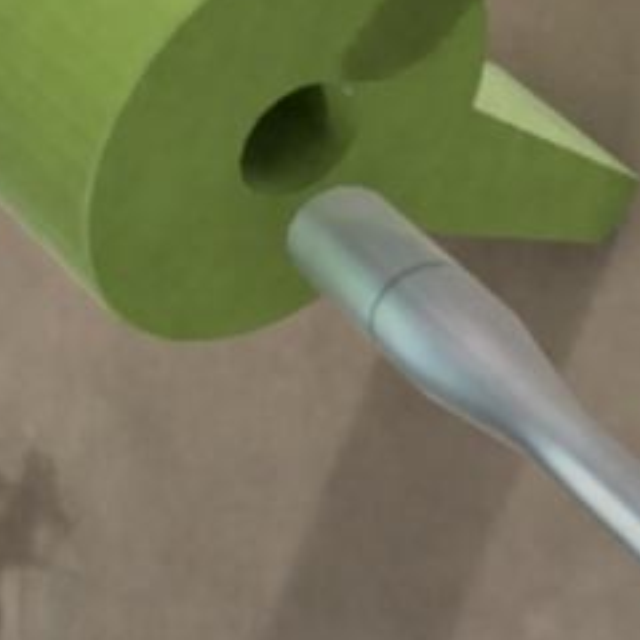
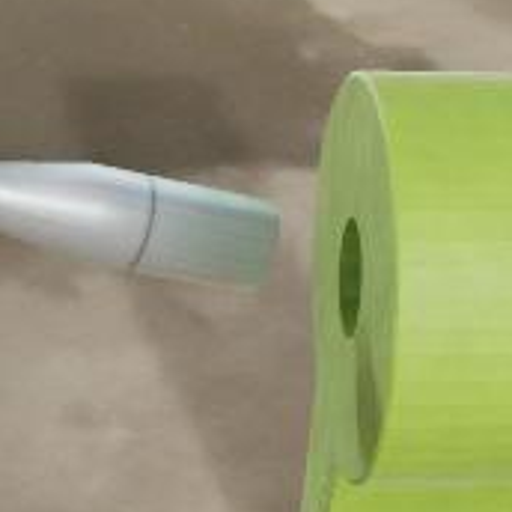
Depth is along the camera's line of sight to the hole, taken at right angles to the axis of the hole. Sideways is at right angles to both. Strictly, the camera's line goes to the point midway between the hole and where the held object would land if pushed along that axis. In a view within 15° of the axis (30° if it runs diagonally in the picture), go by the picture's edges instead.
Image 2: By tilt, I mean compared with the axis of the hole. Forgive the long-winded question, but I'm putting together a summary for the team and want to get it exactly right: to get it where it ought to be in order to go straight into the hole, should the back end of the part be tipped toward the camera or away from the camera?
Away
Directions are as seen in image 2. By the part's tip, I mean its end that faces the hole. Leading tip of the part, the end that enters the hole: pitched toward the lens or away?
Away
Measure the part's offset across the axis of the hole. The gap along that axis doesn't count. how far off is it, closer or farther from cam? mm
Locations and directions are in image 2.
farther, 3 mm
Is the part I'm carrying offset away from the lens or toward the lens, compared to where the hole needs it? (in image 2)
It's offset away from the lens.
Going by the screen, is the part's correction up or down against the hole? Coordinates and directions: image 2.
The correction is down on the screen.
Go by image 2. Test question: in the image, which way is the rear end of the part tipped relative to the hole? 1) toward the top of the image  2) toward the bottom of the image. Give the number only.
1
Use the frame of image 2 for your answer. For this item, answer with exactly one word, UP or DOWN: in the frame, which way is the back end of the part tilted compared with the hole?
UP
